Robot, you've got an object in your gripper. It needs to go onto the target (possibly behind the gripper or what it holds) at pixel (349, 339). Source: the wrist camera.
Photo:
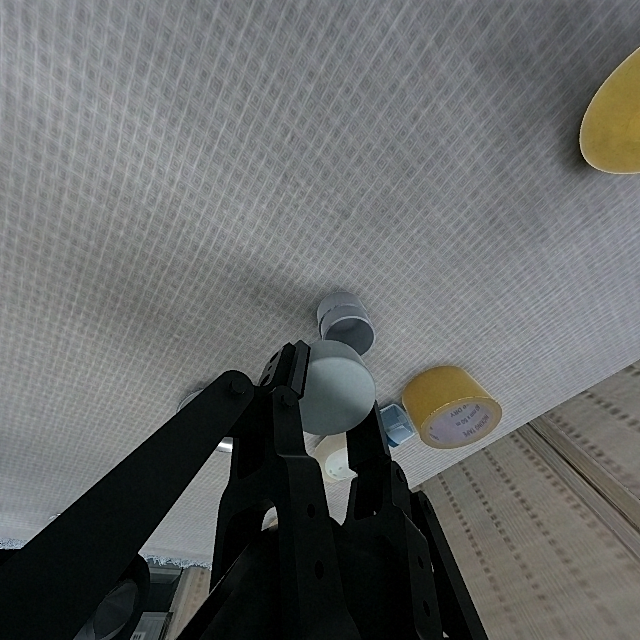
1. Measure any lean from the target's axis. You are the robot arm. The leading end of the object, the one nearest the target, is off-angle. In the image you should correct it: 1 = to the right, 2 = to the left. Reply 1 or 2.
1
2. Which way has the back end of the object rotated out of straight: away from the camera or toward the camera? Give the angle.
Toward the camera, 9°
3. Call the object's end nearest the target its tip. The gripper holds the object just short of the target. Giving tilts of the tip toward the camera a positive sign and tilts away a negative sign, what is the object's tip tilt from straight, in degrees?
-9°
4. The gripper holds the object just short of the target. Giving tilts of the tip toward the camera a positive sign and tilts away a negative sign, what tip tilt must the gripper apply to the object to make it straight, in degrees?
+9°
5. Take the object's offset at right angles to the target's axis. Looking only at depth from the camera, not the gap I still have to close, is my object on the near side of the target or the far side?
It's on the near side.
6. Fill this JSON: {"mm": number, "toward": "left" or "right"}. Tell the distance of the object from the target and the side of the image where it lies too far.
{"mm": 23.2, "toward": "left"}
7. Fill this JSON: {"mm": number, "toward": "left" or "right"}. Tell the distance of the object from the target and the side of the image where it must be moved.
{"mm": 23.2, "toward": "right"}
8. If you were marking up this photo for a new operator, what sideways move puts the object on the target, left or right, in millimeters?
Right, 23.2 mm
